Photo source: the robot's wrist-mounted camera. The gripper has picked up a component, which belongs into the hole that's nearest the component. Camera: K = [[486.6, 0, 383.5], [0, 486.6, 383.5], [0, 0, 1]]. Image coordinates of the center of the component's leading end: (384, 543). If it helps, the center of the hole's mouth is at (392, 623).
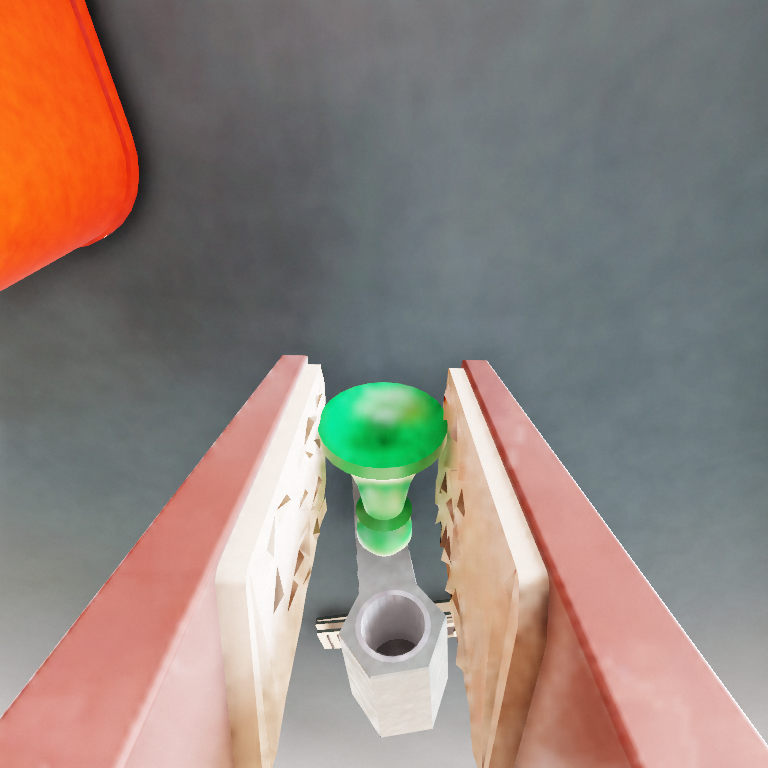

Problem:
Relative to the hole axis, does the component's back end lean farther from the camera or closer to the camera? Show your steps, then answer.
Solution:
Leading end at (384, 543)
20 mm back along its center line: (383, 455)
If it were straight, that would be at (373, 449)
The difference has a component of 6.7 px closer to the camera
At about 4.7 px/mm, that's 6.7 / 4.7 = 1.4 mm
Its back end leans asin(1.4 / 20) = 4° that way, so its leading end points farther from the camera
Answer: Closer
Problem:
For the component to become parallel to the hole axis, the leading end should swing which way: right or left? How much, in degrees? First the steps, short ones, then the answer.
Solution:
Leading end at (384, 543)
20 mm back along its center line: (383, 455)
If it were straight, that would be at (373, 449)
The difference has a component of 9.1 px right
At about 7.17 px/mm, that's 9.1 / 7.17 = 1.3 mm
Its back end leans asin(1.3 / 20) = 4° that way, so its leading end points left
Answer: Right, 4°
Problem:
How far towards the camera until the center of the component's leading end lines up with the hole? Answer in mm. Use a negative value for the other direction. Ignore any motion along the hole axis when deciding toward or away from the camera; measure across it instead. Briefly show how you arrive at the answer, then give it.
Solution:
Leading end at (384, 543), hole at (392, 623)
Gap along the axis ≈ 22.8 mm
Pushed straight in, it lands at (393, 623)
Its miss has a component of 0.1 px closer to the camera
Scale that way ≈ 5.07 px/mm
Offset = 0.1 / 5.07 = 0.0 mm
Answer: 0.0
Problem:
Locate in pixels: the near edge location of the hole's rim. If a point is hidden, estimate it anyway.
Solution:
(396, 656)
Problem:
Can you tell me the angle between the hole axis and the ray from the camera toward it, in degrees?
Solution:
31°
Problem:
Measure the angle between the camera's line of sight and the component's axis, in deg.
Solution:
35°
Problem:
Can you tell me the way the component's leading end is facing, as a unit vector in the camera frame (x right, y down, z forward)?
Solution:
[0.01, 0.80, 0.59]
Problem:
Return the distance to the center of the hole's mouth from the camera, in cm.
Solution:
10.2 cm
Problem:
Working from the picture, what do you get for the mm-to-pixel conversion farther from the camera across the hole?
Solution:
5.1
